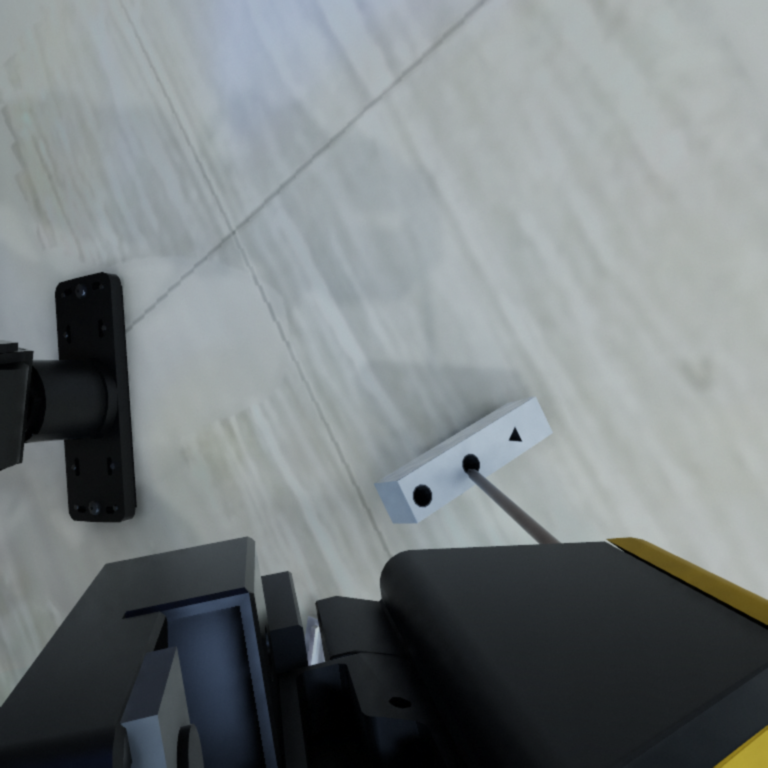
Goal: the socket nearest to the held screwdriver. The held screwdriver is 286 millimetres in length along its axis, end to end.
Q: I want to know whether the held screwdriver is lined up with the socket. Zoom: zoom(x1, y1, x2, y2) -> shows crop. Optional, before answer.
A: zoom(450, 420, 550, 520)
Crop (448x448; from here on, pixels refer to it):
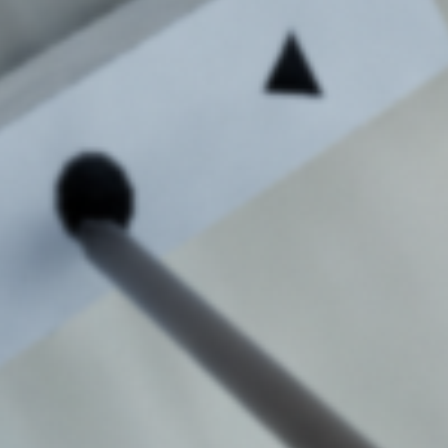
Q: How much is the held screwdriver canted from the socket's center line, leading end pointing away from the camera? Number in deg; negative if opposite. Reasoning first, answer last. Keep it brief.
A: Leading end at (85, 226)
50 mm back along its center line: (212, 340)
If it were straight, that would be at (396, 188)
The difference has a component of 168.0 px toward the camera
At about 8.68 px/mm, that's 168.0 / 8.68 = 19.4 mm
Its rear end leans asin(19.4 / 50) = 23° that way, so its leading end points away from the camera
So: 23
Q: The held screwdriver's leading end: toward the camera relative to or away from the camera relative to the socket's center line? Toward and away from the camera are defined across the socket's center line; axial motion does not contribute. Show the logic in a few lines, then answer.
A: Leading end at (85, 226), socket at (95, 199)
Gap along the axis ≈ 0.4 mm
Pushed straight in, it lands at (83, 226)
Its miss has a component of 15.8 px toward the camera
Scale that way ≈ 7.69 px/mm
Offset = 15.8 / 7.69 = 2.1 mm
So: Toward
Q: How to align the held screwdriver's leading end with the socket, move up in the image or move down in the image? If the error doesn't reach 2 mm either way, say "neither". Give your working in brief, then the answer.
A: Leading end at (85, 226), socket at (95, 199)
Gap along the axis ≈ 0.4 mm
Pushed straight in, it lands at (83, 226)
Its miss has a component of 25.3 px down in the image
Scale that way ≈ 9.43 px/mm
Offset = 25.3 / 9.43 = 2.7 mm
So: Up
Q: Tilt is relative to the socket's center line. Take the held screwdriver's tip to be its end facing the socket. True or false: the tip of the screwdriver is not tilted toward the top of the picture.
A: False
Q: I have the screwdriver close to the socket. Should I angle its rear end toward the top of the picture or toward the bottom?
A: Top
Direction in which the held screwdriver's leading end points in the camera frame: [-0.10, -0.07, 0.99]
